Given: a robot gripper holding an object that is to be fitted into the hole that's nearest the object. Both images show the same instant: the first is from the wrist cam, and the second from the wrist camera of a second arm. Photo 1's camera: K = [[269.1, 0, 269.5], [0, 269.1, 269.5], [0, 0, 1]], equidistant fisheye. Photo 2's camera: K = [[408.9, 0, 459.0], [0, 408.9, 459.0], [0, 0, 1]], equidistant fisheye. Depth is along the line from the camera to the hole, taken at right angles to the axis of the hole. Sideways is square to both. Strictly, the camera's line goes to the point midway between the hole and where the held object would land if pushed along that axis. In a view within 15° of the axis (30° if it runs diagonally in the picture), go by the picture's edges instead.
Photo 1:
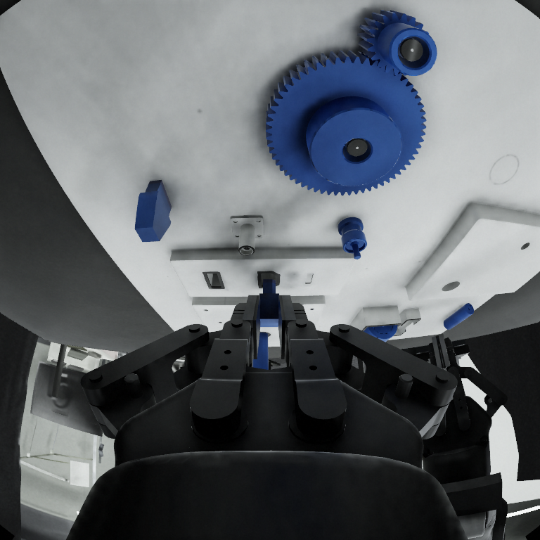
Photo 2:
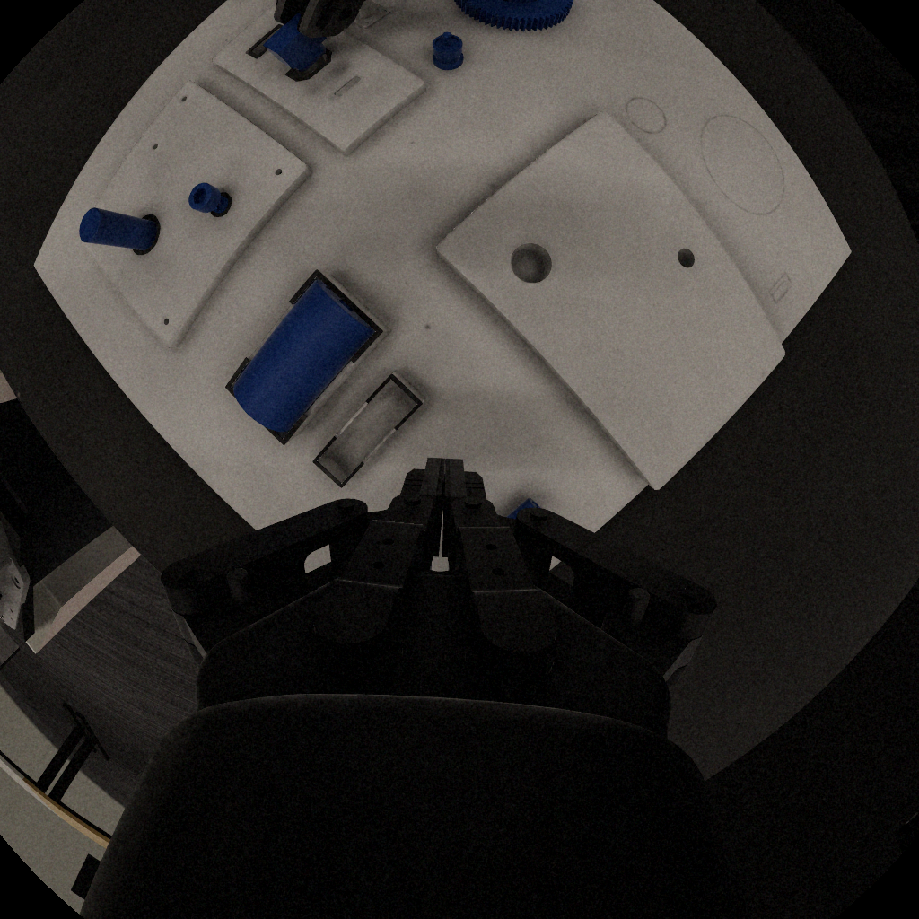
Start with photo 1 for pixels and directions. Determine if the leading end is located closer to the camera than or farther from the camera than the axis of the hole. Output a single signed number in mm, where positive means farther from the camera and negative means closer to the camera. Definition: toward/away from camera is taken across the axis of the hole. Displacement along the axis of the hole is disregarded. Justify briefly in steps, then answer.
Photo 1: leading end at (269, 284), hole at (268, 280)
Photo 2: leading end at (311, 58), hole at (310, 64)
Let g be the gap along the axis, d the offset away from photo 1's camera, and s the offset to the right in photo 1
s ≈ 0.3 mm
In photo 1 it looks 2.7 mm out along the axis: 0.87 g + 0.49 d = 2.7
In photo 2 it looks 1.6 mm across the axis (right is positive): -0.94 d + 0.33 s = 1.6
Solving: g = 4.0 mm, d = -1.6 mm
Answer: -1.6
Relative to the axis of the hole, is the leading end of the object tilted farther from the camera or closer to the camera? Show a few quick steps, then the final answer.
Leading end at (269, 284)
20 mm back along its center line: (269, 313)
If it were straight, that would be at (269, 312)
The difference has a component of 1.4 px farther from the camera
At about 0.61 px/mm, that's 1.4 / 0.61 = 2.3 mm
Its back end leans asin(2.3 / 20) = 7° that way, so its leading end points closer to the camera
Answer: closer
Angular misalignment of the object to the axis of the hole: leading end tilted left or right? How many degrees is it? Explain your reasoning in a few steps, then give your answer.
Leading end at (269, 284)
20 mm back along its center line: (269, 313)
If it were straight, that would be at (269, 312)
The difference has a component of 0.4 px left
At about 1.59 px/mm, that's 0.4 / 1.59 = 0.3 mm
Its back end leans asin(0.3 / 20) = 1° that way, so its leading end points right
Answer: right, 1°
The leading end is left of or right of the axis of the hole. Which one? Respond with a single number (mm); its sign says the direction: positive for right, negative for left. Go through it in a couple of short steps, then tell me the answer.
Leading end at (269, 284), hole at (268, 280)
Gap along the axis ≈ 4.0 mm
Pushed straight in, it lands at (269, 278)
Its miss has a component of 0.4 px right
Scale that way ≈ 1.49 px/mm
Offset = 0.4 / 1.49 = 0.3 mm
Answer: 0.3
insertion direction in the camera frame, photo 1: [-0.02, -0.85, 0.53]
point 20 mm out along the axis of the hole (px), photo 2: (297, 43)
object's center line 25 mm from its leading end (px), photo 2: (289, 34)
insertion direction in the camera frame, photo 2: [-0.01, -0.31, 0.95]
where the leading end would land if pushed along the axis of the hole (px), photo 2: (313, 62)
